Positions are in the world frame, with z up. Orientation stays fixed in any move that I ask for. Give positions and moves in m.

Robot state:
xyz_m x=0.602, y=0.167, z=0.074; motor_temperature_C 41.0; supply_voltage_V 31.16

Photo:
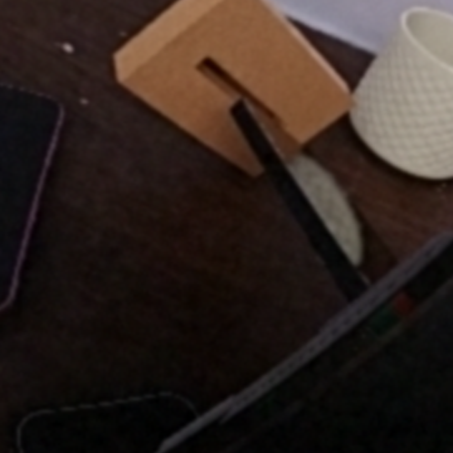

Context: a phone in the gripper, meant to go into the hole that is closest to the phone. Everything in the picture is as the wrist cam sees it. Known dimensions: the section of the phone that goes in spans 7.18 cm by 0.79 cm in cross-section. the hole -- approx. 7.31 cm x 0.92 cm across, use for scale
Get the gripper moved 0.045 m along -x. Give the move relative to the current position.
x=-0.045, y=0.000, z=0.000
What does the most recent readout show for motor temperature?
41.0 C
